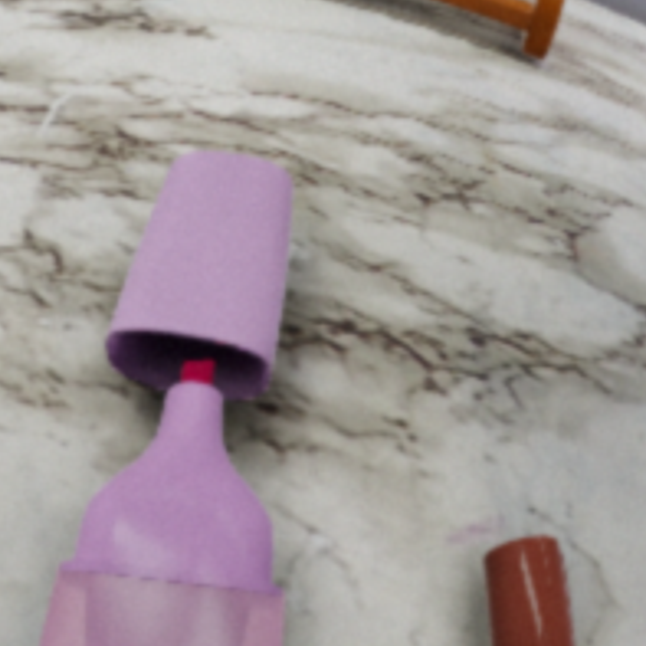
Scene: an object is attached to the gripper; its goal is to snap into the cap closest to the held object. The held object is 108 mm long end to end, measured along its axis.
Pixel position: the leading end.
(199,359)

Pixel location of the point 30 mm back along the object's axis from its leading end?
(171,583)

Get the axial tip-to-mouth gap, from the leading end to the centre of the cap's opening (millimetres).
1.1 mm

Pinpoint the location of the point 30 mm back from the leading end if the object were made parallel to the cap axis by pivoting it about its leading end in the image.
(146,577)

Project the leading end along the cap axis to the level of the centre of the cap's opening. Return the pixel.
(201,352)

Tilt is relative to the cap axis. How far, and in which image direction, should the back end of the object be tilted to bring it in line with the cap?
5° to the left

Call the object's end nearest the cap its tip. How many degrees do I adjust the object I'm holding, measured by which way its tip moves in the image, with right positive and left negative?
5°

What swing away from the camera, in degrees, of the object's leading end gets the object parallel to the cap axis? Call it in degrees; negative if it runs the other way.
1

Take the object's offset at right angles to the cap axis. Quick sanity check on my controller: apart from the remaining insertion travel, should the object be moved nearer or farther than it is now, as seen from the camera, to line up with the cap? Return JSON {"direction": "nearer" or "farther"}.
{"direction": "farther"}

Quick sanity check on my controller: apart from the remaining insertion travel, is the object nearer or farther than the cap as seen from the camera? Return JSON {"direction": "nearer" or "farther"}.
{"direction": "nearer"}
